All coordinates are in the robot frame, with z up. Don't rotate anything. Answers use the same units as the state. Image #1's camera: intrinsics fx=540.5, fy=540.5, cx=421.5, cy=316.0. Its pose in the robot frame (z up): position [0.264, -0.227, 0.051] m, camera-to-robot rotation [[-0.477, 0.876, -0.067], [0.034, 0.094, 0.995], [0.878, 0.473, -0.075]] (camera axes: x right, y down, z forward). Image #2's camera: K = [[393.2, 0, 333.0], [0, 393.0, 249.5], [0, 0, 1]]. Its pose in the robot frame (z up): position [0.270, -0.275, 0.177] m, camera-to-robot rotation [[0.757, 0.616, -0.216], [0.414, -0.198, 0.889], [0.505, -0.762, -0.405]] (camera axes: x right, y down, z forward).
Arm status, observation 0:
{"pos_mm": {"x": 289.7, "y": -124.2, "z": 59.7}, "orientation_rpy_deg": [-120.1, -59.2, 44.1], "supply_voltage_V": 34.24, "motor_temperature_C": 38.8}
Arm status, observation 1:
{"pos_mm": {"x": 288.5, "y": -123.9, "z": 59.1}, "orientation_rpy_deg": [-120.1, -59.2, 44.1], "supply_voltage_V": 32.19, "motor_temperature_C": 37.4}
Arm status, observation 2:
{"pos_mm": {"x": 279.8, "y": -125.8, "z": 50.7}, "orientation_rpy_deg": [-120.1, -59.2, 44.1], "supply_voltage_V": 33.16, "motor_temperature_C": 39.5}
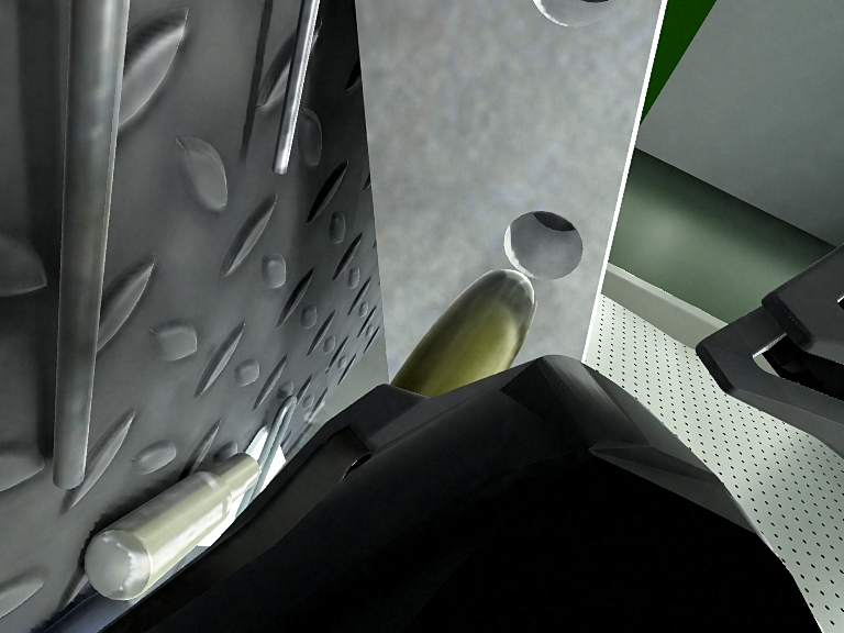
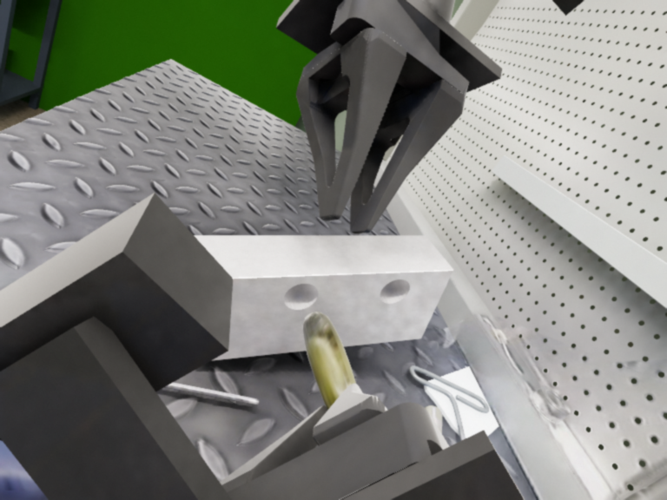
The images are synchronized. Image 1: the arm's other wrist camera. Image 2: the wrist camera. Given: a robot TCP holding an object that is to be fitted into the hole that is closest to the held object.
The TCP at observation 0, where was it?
{"x": 289.7, "y": -124.2, "z": 59.7}

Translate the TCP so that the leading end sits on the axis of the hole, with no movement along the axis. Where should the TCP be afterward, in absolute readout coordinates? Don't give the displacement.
{"x": 276.1, "y": -130.0, "z": 52.6}
